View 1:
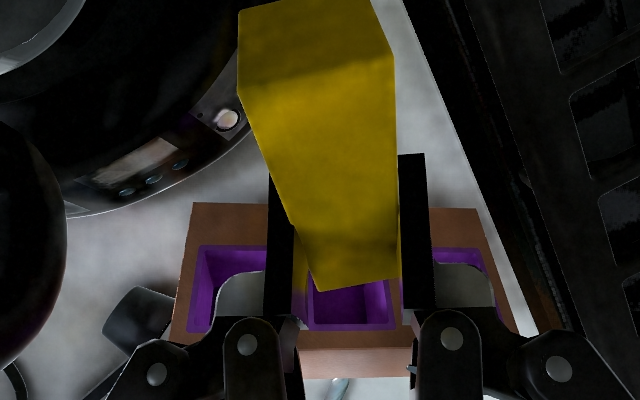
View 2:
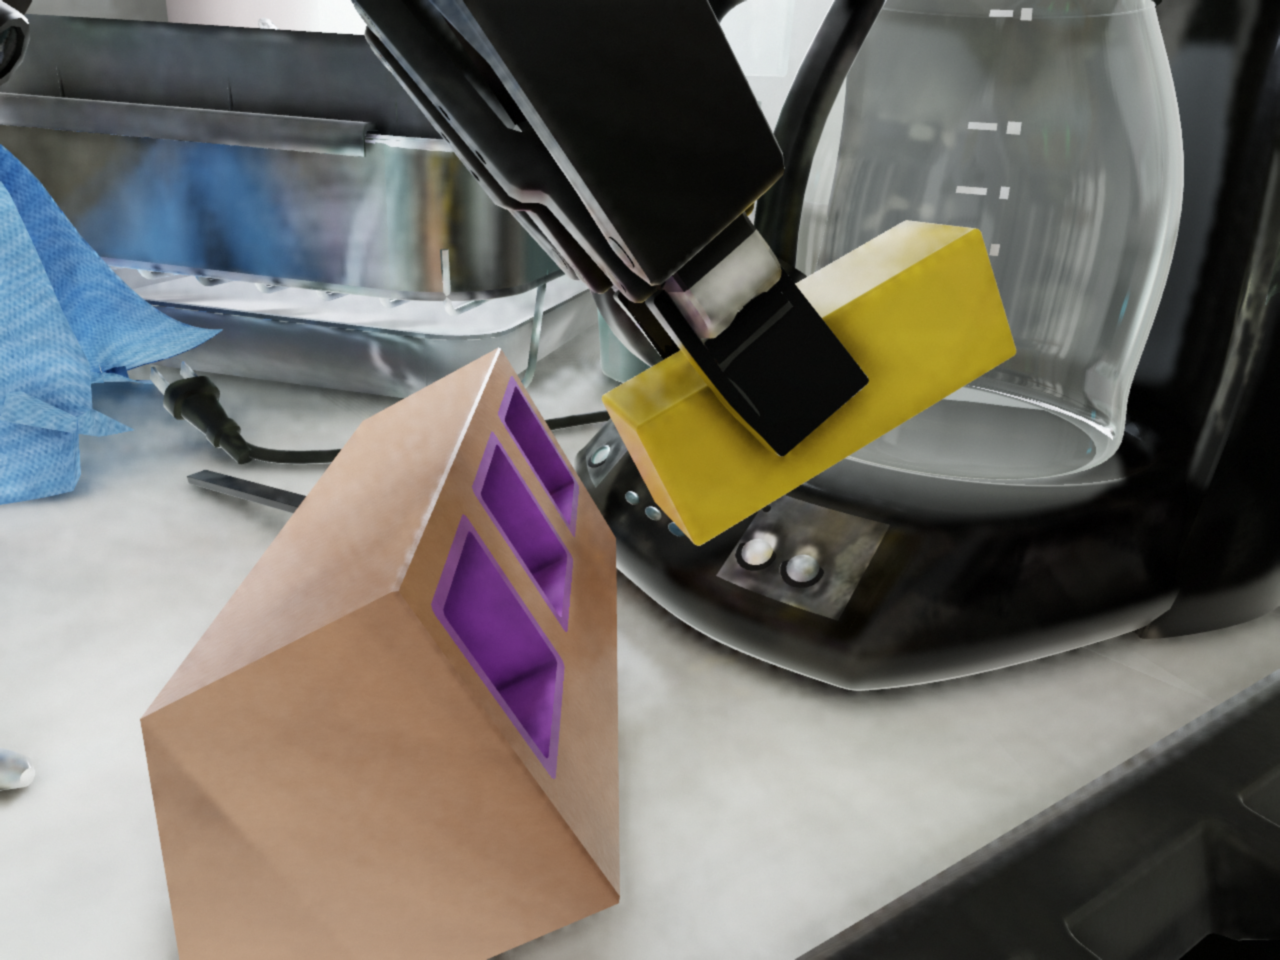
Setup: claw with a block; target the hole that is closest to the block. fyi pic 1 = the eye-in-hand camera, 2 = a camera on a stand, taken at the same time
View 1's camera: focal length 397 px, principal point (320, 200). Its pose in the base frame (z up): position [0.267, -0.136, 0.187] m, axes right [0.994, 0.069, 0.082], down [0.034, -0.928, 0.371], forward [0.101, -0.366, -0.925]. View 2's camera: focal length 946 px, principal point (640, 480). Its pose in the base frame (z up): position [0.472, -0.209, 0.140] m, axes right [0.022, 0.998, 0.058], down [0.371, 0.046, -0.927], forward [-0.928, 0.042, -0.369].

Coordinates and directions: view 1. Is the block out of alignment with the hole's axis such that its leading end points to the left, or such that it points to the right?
Right
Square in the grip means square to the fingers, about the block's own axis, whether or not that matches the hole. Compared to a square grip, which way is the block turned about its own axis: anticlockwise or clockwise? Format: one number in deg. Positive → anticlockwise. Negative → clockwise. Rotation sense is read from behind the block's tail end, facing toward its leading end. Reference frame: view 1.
9
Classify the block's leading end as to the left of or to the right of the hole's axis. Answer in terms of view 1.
Left
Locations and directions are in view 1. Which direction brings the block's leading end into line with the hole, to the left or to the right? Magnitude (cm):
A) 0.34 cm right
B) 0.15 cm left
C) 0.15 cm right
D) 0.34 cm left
A
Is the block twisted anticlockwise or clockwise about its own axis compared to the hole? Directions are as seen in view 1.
Anticlockwise
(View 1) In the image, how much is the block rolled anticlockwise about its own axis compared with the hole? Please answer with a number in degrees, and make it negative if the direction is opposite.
4
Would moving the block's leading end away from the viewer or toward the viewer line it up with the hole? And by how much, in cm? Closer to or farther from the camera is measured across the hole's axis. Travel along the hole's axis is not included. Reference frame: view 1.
Toward, 0.04 cm
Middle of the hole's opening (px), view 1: (348, 285)
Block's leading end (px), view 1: (351, 247)
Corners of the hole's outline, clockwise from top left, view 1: (311, 251), (378, 251), (389, 323), (314, 324)
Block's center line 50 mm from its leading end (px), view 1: (329, 140)
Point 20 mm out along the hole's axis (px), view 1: (357, 261)
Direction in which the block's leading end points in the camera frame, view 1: [0.17, 0.61, 0.78]
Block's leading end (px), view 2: (646, 470)
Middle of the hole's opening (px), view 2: (527, 527)
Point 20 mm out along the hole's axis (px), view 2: (613, 484)
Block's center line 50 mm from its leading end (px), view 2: (850, 350)
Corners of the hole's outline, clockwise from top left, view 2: (496, 442), (567, 554), (561, 619), (480, 495)
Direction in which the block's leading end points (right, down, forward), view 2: [-0.86, 0.51, -0.11]
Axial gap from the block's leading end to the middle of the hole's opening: 2.68 cm
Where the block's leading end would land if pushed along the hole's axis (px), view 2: (533, 527)
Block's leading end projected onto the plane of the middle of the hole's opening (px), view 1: (340, 281)
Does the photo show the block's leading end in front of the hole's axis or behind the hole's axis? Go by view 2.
Behind
